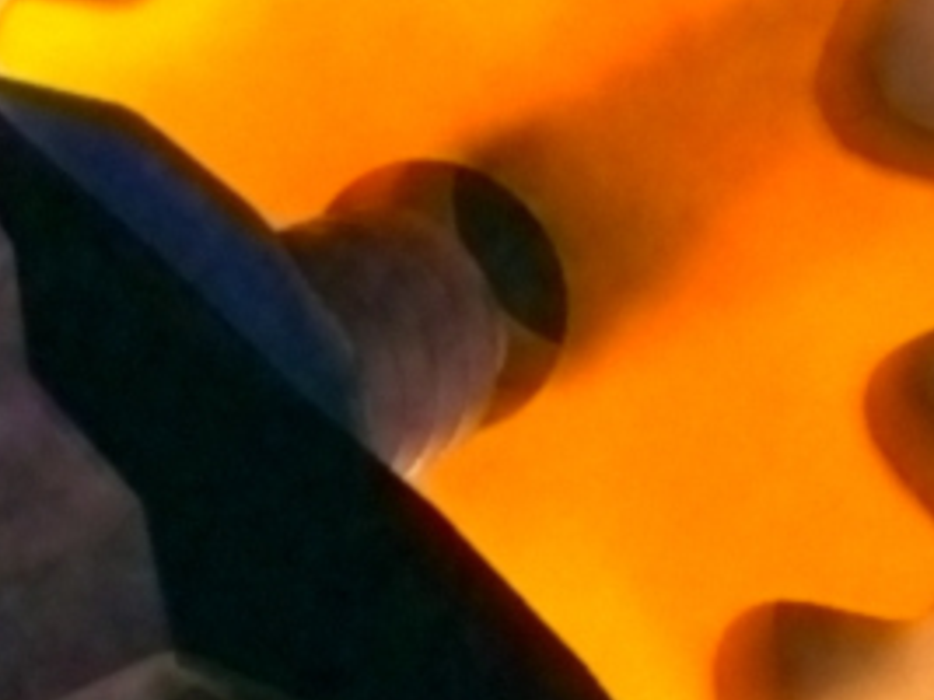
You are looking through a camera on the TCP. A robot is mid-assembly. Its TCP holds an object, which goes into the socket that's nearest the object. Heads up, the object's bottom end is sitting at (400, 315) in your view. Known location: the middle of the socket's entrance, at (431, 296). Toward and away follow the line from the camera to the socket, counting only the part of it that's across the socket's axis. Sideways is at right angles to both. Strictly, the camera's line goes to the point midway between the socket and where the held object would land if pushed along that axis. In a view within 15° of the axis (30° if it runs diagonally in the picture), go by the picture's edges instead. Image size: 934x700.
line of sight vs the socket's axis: 26°

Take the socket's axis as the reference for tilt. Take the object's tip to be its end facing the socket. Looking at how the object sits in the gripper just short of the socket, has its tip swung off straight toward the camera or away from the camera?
Its tip has swung 4° away from the camera.
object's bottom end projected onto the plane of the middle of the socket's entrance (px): (429, 300)

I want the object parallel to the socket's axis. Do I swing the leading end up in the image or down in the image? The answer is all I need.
up

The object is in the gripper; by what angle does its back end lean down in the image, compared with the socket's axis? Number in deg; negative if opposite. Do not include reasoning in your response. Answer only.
-2
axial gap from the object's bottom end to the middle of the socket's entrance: 0.0036 m
